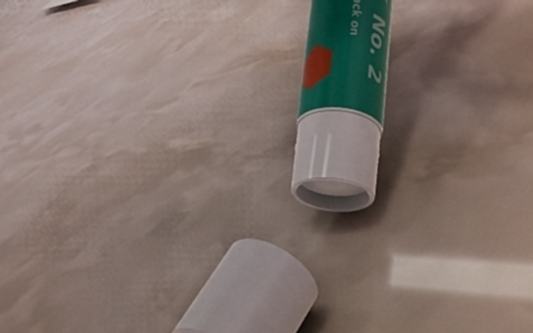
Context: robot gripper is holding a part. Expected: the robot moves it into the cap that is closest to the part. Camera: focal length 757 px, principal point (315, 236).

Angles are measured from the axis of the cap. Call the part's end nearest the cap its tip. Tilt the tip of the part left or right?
Left

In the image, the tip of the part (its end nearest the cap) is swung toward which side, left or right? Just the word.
right

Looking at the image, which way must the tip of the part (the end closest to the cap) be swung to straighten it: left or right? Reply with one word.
left

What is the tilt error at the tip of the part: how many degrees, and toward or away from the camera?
11.3° away from the camera

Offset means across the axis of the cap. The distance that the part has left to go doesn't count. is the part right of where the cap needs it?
yes
